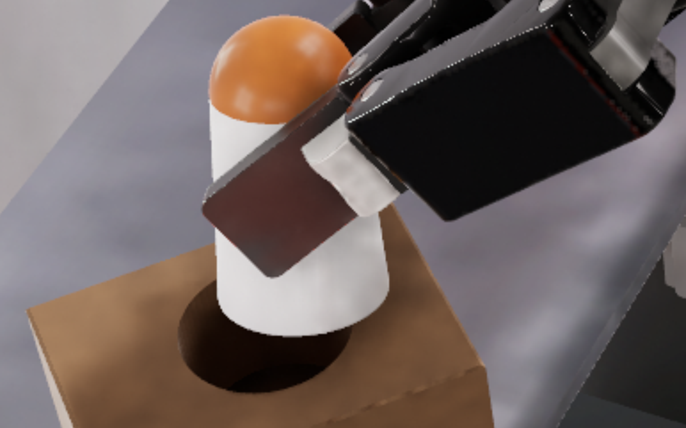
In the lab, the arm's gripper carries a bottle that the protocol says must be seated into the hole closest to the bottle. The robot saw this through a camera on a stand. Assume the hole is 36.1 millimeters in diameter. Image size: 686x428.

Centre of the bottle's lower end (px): (303, 292)
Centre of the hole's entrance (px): (265, 326)
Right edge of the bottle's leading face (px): (388, 281)
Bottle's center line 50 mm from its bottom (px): (282, 71)
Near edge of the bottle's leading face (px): (316, 336)
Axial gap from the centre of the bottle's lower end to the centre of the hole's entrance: 5 mm
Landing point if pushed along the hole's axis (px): (307, 309)
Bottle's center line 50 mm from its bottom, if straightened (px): (266, 111)
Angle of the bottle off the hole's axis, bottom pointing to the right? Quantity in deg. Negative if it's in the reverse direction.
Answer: -5
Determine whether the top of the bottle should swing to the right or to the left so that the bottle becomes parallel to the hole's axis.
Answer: Left
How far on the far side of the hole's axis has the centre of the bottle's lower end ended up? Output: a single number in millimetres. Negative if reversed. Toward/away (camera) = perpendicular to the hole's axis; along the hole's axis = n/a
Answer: 2
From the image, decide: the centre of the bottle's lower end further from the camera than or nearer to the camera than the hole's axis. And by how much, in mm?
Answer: Further, 2 mm
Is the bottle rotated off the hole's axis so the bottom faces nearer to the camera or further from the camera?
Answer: Nearer
